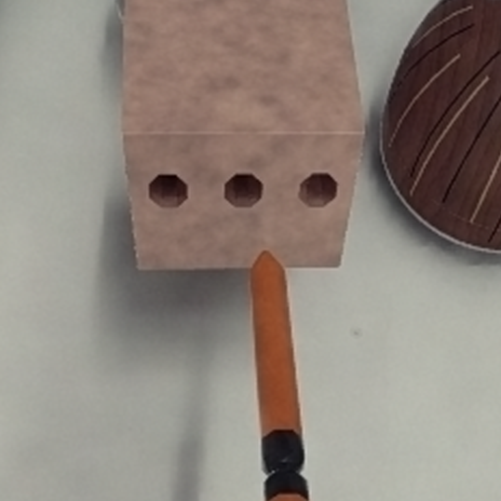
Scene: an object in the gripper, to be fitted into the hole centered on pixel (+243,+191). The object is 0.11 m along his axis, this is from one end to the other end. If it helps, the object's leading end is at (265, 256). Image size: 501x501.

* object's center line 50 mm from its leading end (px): (282, 451)
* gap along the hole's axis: 2.39 cm
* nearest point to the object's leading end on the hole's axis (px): (248, 279)
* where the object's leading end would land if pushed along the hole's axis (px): (259, 167)

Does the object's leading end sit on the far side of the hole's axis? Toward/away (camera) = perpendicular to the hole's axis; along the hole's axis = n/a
no

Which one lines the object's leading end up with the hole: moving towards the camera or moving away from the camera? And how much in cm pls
away, 0.51 cm

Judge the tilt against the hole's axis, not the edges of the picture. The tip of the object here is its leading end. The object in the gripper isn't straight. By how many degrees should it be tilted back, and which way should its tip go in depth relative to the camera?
10°, tip toward the camera

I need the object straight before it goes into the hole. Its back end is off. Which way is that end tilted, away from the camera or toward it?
Toward the camera.
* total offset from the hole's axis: 0.62 cm
